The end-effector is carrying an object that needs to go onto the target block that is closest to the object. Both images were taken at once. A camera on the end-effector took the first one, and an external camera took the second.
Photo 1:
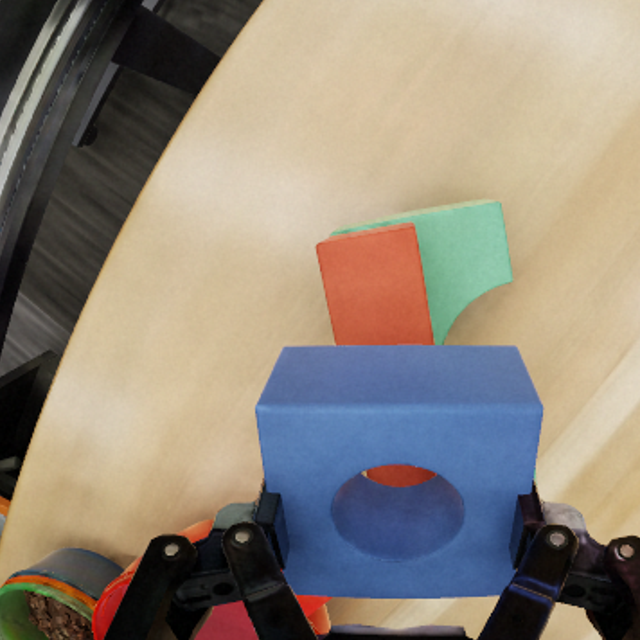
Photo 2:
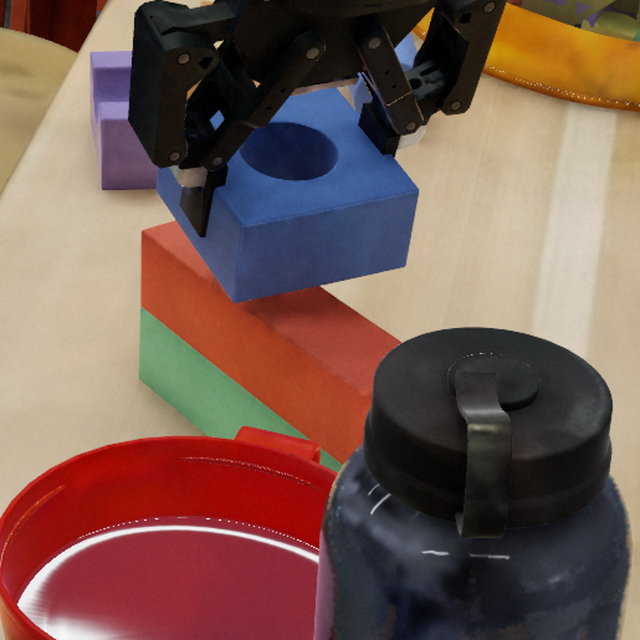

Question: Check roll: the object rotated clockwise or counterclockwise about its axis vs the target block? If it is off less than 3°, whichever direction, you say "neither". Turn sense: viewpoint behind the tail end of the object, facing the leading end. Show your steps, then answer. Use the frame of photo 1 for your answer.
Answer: Across its leading end, its midline runs from [292, 442] to [508, 442]
Matched to the target block, that would run from [295, 458] to [508, 425]
So it's rolled about 11° clockwise
So: Clockwise
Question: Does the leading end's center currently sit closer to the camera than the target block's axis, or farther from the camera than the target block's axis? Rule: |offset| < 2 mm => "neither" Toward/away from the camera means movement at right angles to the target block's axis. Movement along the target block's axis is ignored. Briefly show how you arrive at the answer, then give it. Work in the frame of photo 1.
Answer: Photo 1: leading end at [400, 443], target block at [401, 424]
Photo 2: leading end at [279, 229], target block at [283, 295]
Let g be the gap along the axis, d the offset away from photo 1's camera, and s the offset to the right in photo 1
s ≈ -0.5 mm
In photo 1 it looks 6.6 mm out along the axis: 0.41 g + 0.91 d = 6.6
In photo 2 it looks 26.1 mm out along the axis: 0.86 g - 0.46 d + 0.24 s = 26.1
Solving: g = 27.7 mm, d = -5.2 mm
So: Closer
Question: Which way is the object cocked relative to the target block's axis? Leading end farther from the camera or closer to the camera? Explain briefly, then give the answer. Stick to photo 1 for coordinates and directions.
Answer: If it were straight, the object would be seen about 26° from end-on
It's seen about 35° from end-on
Its tail end leans 35 - 26 = 9° farther from the camera, so its leading end points closer to the camera
So: Closer
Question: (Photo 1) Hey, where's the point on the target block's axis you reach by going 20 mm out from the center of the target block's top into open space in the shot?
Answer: [401, 447]
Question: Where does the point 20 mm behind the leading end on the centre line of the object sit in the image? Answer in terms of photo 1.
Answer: [399, 480]
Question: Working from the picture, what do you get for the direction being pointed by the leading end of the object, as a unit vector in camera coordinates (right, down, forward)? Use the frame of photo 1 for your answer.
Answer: [0.03, -0.43, 0.90]
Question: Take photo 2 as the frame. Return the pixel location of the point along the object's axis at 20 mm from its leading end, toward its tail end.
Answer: [285, 188]
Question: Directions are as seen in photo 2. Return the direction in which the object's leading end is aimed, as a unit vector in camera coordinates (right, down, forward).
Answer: [-0.10, 0.75, 0.65]
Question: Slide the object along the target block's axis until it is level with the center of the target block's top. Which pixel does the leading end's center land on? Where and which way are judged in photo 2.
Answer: [276, 289]
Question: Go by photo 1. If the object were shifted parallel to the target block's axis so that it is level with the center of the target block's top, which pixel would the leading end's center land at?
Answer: [400, 412]
